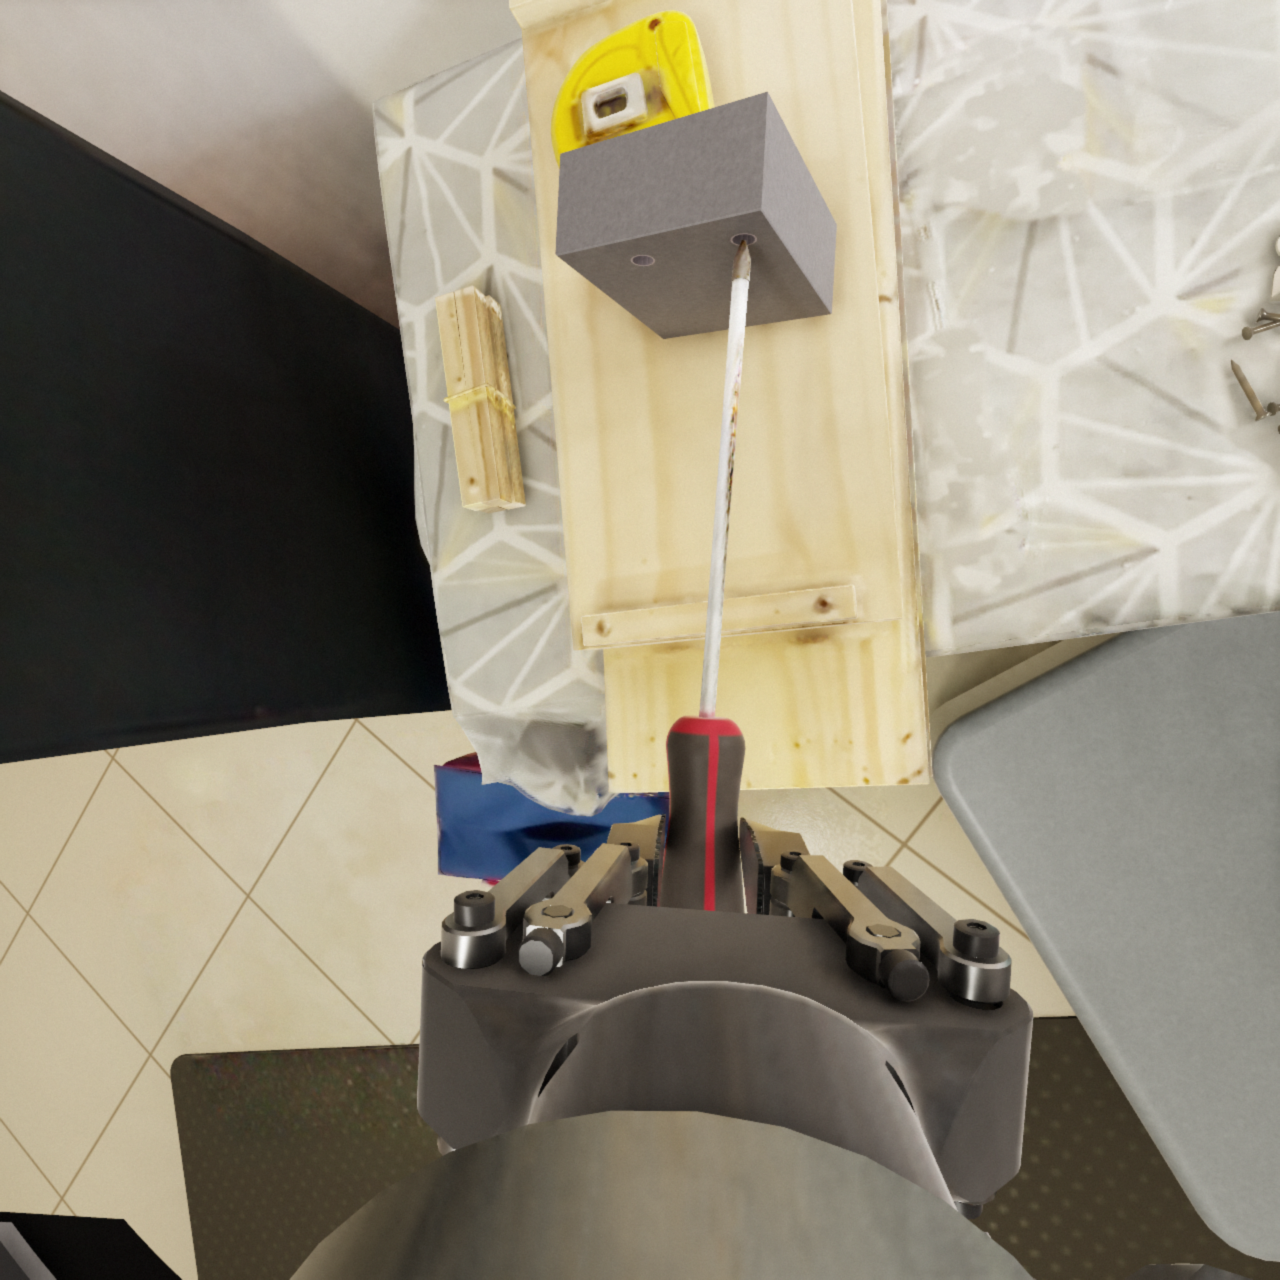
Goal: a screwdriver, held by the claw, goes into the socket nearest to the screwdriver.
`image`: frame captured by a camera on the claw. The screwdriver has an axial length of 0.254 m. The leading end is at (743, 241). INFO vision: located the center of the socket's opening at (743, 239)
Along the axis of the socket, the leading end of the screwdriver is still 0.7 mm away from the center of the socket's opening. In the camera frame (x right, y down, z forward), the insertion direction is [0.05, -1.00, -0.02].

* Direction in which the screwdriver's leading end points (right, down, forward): [0.05, -1.00, 0.03]
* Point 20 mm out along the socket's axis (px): (740, 305)
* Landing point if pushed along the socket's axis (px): (743, 238)
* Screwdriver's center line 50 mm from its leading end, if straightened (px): (734, 406)
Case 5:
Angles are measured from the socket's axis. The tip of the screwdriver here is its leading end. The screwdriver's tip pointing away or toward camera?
away
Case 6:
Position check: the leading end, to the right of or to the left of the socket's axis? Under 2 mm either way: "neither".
neither
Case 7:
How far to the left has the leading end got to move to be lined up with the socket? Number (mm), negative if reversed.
0.0
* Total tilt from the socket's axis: 3 degrees
